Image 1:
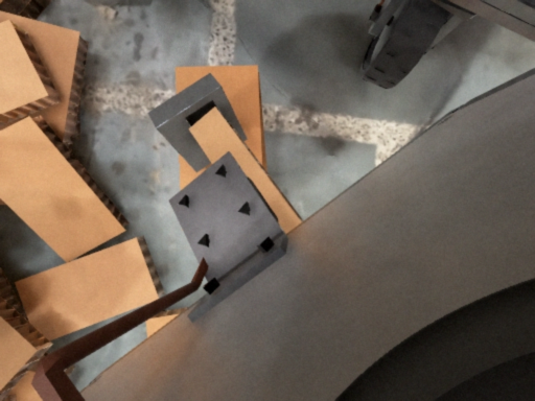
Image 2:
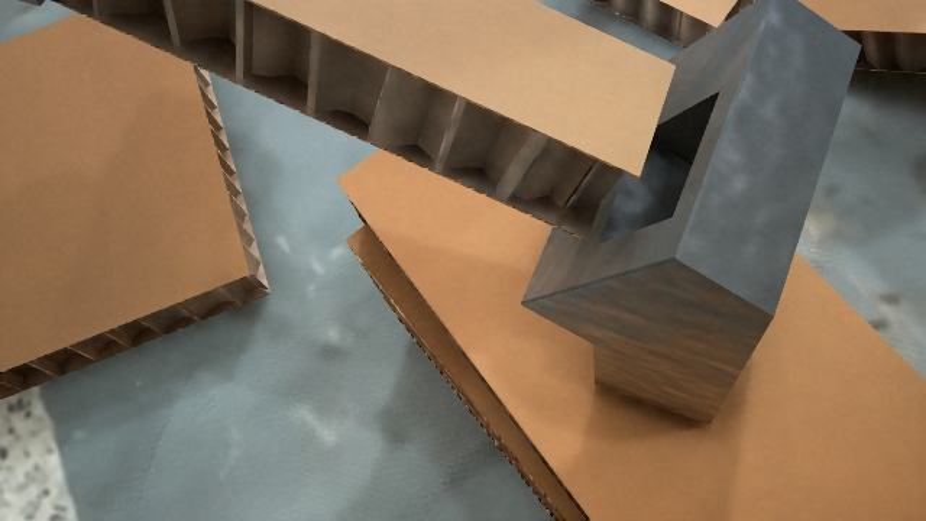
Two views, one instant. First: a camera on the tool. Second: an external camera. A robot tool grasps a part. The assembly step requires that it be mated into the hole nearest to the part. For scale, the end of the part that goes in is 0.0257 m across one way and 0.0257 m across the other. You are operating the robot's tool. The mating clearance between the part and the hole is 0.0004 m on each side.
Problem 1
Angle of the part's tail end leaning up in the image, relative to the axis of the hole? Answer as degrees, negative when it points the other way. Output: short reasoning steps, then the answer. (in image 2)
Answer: Leading end at (629, 156)
50 mm back along its center line: (384, 44)
If it were straight, that would be at (396, 13)
The difference has a component of 33.8 px down in the image
At about 5.69 px/mm, that's 33.8 / 5.69 = 5.9 mm
Its tail end leans asin(5.9 / 50) = 7° that way, so its leading end points up in the image
Answer: -7
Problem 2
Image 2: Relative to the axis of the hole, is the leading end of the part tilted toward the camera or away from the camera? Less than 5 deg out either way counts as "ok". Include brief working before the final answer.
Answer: If it were straight, the part would be seen about 71° from end-on
It's seen about 81° from end-on
Its tail end leans 81 - 71 = 10° away from the camera, so its leading end points toward the camera
Answer: toward
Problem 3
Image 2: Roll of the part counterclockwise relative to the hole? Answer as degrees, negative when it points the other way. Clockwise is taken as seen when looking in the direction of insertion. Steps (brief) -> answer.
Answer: Across its leading end, its midline runs from (611, 211) to (646, 105)
Matched to the hole, that would run from (607, 216) to (651, 100)
So it's rolled about 10° counterclockwise
Answer: 10
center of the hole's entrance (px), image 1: (207, 120)
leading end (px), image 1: (210, 125)
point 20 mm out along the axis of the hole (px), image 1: (217, 135)
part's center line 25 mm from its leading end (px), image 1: (226, 148)
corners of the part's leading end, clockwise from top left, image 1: (188, 128), (215, 106), (229, 122), (205, 142)
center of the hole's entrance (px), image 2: (655, 171)
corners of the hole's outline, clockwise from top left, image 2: (641, 134), (720, 90), (672, 217), (596, 245)
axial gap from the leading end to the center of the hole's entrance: 5.8 mm
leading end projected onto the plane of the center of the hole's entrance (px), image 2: (654, 171)
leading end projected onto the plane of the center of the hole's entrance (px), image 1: (207, 121)
